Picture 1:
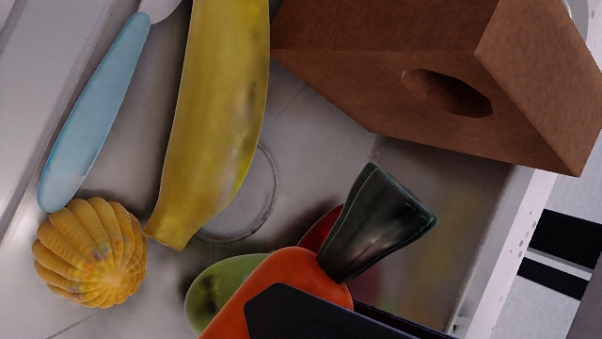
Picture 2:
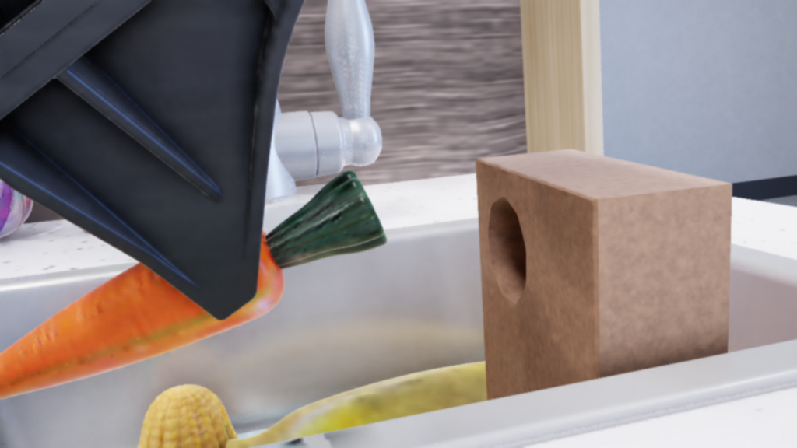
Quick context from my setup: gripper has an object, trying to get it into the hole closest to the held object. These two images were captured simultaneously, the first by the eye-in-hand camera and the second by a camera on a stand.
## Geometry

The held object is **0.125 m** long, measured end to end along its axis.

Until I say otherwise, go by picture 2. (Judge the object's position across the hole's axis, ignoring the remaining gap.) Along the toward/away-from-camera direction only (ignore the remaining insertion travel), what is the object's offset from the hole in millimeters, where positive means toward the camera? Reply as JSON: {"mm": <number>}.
{"mm": -10}
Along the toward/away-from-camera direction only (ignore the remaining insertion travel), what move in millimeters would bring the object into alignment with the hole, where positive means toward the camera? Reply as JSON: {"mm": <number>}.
{"mm": 10}
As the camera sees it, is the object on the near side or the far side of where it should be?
the far side
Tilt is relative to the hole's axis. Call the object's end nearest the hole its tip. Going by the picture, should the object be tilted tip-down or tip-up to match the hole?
tip-down
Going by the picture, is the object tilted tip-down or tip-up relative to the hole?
tip-up
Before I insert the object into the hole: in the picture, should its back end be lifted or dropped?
Lifted
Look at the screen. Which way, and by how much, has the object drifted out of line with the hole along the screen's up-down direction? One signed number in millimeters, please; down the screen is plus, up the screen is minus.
-17 mm
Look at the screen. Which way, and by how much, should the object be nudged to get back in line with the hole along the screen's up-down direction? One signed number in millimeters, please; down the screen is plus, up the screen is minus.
+17 mm
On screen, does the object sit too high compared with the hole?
Yes
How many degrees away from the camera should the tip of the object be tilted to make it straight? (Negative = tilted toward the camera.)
10°
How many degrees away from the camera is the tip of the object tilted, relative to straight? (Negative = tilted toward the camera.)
-10°
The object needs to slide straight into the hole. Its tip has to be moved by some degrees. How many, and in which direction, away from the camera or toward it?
10 degrees, away from the camera.
